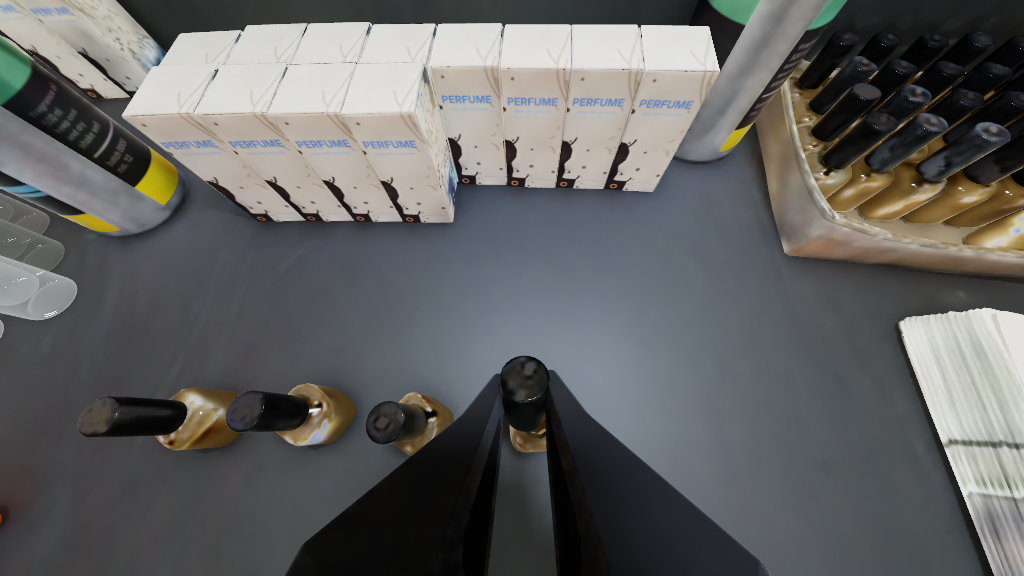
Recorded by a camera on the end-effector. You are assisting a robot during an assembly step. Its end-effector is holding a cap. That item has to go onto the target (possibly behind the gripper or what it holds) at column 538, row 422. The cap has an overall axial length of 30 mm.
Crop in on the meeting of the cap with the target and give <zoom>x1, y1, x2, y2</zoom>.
<zoom>480, 340, 600, 460</zoom>
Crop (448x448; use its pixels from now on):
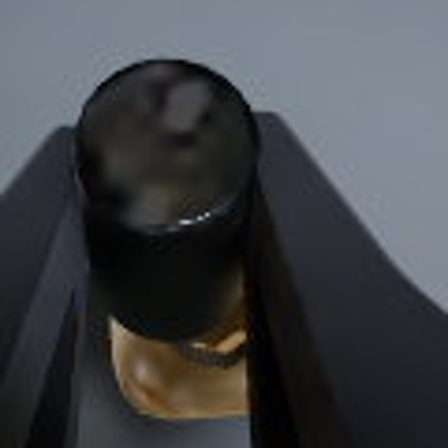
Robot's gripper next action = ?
Swing the cap's rear end 16.8° toward the bottom of the picture, pivoting on its leading end. Shift the cap 5 mm right and 4 mm toward the bottom of the picture. Then guide it straight on.
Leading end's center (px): (167, 263)
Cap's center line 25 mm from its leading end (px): (167, 161)
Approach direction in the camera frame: [0.03, 0.40, 0.92]
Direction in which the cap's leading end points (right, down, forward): [0.03, 0.64, 0.76]
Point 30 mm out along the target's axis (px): (233, 303)
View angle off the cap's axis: 19.0°
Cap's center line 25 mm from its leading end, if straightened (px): (169, 251)
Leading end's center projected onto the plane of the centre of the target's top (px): (167, 266)
